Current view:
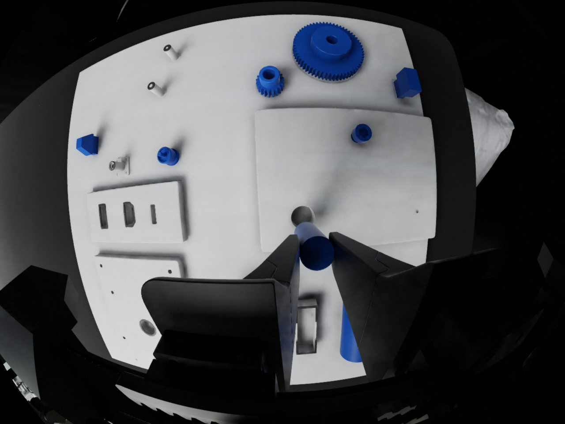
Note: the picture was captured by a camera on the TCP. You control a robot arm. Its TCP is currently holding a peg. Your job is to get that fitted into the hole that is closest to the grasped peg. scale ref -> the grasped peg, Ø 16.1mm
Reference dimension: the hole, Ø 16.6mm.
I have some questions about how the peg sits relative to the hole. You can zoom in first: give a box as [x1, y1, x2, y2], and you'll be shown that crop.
[250, 170, 350, 270]
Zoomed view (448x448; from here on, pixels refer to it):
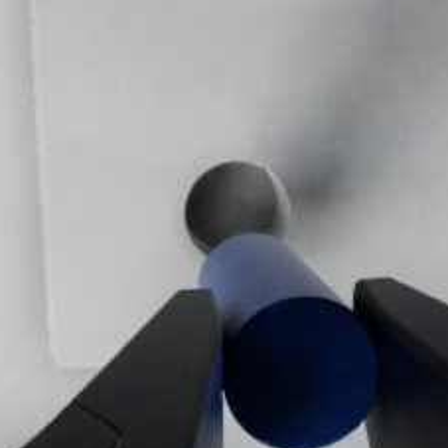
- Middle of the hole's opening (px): (237, 213)
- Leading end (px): (251, 286)
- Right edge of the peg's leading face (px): (305, 286)
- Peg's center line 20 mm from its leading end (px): (267, 314)
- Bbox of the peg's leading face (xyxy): [197, 232, 305, 339]
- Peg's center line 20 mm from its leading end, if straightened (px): (268, 318)
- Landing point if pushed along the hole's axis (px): (242, 269)
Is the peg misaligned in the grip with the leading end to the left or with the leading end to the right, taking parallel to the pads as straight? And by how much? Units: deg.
1 deg left
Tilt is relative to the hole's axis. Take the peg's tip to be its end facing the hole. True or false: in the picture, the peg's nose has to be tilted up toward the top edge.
True
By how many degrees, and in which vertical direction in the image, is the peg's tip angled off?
2° down
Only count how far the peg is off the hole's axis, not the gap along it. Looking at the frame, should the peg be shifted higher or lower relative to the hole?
Higher
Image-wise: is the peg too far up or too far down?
Too far down
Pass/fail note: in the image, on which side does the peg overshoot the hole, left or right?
Right
